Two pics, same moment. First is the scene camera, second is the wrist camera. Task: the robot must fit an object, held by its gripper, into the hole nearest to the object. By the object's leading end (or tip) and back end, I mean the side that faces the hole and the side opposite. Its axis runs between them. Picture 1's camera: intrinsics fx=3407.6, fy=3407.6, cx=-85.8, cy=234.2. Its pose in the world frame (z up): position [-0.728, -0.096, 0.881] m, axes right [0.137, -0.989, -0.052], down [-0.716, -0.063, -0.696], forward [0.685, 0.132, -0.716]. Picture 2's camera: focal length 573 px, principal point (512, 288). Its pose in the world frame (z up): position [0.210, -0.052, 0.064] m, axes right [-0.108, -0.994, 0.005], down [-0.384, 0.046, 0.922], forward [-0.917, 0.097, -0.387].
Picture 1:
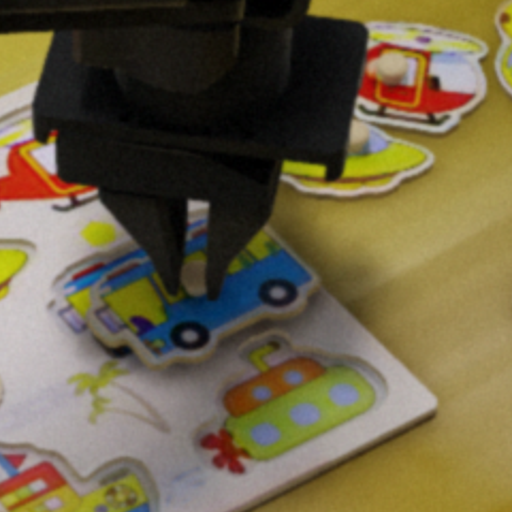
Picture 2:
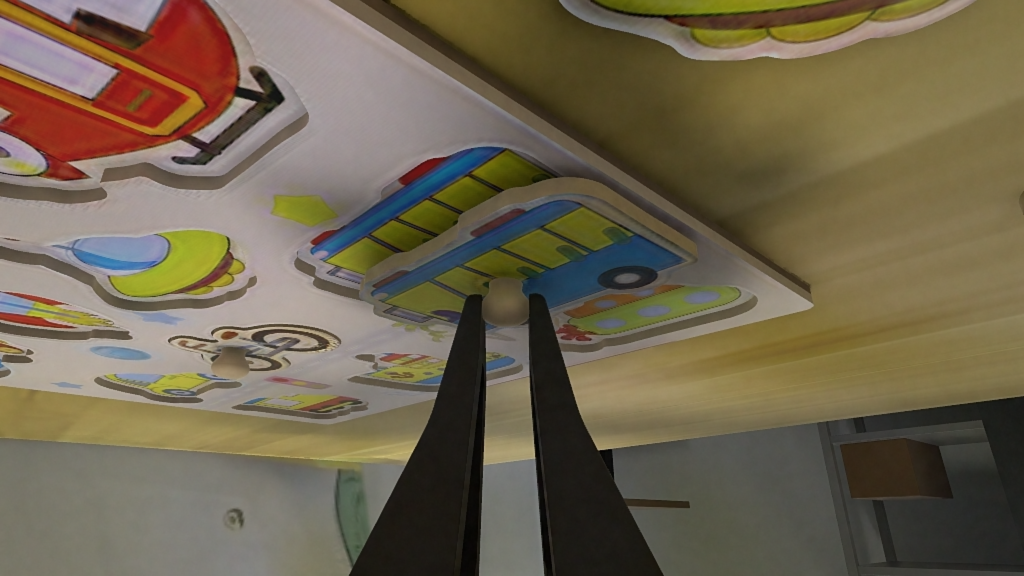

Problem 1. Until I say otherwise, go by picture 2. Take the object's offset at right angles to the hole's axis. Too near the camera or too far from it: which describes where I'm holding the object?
Too far from it.
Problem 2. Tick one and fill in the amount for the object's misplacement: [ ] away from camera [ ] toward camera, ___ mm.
Away from camera, 4.4 mm
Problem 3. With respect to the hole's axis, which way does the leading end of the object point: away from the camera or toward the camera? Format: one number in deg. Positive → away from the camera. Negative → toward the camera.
0
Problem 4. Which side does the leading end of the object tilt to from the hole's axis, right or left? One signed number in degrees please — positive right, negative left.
0
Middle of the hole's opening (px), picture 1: (160, 285)
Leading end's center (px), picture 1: (197, 297)
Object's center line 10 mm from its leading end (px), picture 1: (197, 277)
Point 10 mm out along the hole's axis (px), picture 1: (160, 265)
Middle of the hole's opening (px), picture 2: (446, 255)
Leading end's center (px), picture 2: (507, 273)
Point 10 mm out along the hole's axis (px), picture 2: (445, 294)
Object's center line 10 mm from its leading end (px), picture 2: (507, 312)
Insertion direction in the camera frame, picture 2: [-0.01, -0.92, 0.39]
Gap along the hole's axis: 2.4 mm
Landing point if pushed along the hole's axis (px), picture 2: (507, 264)
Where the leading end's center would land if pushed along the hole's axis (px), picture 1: (197, 301)
